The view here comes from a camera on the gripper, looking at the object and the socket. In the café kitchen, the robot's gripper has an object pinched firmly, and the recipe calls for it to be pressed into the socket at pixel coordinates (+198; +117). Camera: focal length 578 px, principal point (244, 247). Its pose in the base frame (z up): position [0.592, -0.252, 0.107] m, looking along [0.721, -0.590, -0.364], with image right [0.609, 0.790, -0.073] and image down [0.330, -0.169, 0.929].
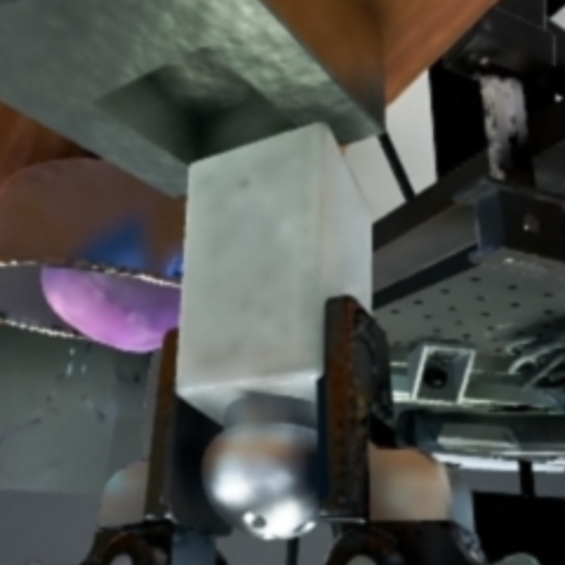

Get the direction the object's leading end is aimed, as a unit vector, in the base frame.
[0.20, -0.16, -0.97]

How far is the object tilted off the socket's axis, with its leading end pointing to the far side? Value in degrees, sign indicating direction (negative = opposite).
15

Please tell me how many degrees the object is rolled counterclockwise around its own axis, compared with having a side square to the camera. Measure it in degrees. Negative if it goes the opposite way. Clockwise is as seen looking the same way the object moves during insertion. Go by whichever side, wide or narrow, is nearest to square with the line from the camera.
25

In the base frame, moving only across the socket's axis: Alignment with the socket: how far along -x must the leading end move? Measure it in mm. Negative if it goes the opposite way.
23.0

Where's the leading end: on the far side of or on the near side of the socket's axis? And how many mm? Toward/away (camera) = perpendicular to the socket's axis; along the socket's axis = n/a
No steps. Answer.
11.4 mm to the far side

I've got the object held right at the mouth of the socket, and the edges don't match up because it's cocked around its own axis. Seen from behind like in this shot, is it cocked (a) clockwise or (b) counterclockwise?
a

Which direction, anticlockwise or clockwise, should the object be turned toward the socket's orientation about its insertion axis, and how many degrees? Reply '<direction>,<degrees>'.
anticlockwise,10

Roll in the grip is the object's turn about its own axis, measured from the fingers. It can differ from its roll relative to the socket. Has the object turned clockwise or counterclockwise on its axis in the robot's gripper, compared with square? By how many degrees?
2° clockwise

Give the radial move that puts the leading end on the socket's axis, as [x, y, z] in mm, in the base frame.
[-23.0, -9.4, 0.0]

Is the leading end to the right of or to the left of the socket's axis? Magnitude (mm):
22.1 mm right

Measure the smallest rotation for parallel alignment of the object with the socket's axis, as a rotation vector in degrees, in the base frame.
[9, 11, 0]

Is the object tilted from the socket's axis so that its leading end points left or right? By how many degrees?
0°

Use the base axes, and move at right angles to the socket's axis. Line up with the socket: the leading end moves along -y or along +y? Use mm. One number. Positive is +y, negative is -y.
-9.4
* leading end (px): (283, 189)
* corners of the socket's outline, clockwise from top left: (89, 102), (205, 44), (304, 131), (193, 168)
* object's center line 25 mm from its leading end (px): (280, 273)
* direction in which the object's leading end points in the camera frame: [0.07, -0.81, 0.59]
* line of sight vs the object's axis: 48°
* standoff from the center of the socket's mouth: 11.1 mm
